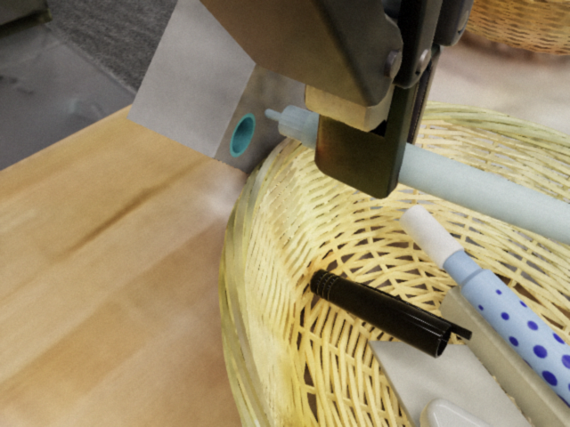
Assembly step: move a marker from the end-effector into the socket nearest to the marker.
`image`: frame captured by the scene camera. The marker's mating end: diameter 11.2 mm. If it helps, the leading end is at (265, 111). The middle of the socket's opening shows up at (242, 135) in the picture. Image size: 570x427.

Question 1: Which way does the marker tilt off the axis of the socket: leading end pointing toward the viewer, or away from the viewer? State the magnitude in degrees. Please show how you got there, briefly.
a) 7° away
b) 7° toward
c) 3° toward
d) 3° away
If it were straight, the marker would be seen about 67° from end-on
It's seen about 60° from end-on
Its back end leans 67 - 60 = 7° toward the viewer, so its leading end points away from the viewer
Answer: a

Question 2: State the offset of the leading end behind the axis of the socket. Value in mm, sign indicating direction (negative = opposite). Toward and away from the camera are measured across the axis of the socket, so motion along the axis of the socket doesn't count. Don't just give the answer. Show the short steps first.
Leading end at (265, 111), socket at (242, 135)
Gap along the axis ≈ 4.4 mm
Pushed straight in, it lands at (253, 106)
Its miss has a component of 1.4 px toward the viewer
Scale that way ≈ 1.34 px/mm
Offset = 1.4 / 1.34 = 1.0 mm
Answer: -1.0

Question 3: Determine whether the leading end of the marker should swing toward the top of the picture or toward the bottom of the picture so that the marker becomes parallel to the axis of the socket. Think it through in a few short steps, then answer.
Leading end at (265, 111)
50 mm back along its center line: (416, 168)
If it were straight, that would be at (417, 175)
The difference has a component of 5.3 px toward the top of the picture
At about 3.68 px/mm, that's 5.3 / 3.68 = 1.4 mm
Its back end leans asin(1.4 / 50) = 2° that way, so its leading end points toward the bottom of the picture
Answer: up

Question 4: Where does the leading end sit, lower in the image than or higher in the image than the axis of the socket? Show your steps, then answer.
Leading end at (265, 111), socket at (242, 135)
Gap along the axis ≈ 4.4 mm
Pushed straight in, it lands at (253, 106)
Its miss has a component of 30.2 px toward the top of the picture
Scale that way ≈ 3.22 px/mm
Offset = 30.2 / 3.22 = 9.4 mm
Answer: higher

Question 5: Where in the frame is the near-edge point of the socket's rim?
(235, 132)

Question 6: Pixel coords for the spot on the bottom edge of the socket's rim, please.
(235, 153)

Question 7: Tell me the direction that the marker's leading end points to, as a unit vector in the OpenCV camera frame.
[-0.83, -0.38, 0.41]

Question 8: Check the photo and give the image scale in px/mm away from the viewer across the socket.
1.3

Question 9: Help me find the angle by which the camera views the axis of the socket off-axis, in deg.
66
